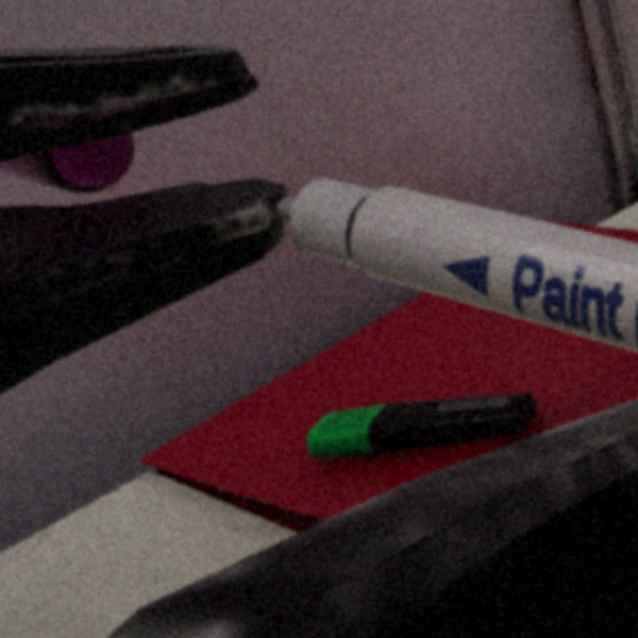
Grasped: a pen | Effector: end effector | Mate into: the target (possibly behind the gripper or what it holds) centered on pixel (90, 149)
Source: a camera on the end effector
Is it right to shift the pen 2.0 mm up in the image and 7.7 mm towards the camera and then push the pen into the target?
Not yet. Swing the pen's back end 2° up in the image and 13° towards the camera, pivoting on its leading end. Then make that move, and push it straight in.
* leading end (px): [280, 206]
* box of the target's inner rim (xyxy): [50, 111, 129, 186]
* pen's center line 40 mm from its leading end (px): [600, 289]
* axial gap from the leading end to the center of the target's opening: 29.7 mm
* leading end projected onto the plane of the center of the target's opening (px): [151, 178]
